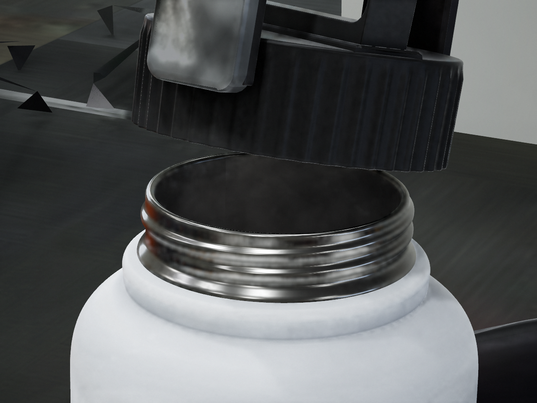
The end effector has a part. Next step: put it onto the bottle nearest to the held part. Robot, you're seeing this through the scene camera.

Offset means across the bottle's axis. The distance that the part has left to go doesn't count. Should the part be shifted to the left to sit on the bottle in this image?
Yes
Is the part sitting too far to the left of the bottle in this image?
No
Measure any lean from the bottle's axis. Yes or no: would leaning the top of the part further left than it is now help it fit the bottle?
yes
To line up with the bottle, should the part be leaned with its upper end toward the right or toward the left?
Its upper end should be leaned toward the left.
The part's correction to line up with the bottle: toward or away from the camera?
Away
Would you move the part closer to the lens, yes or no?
No
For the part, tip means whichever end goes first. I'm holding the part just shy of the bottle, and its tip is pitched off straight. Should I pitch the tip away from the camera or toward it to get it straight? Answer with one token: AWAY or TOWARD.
AWAY
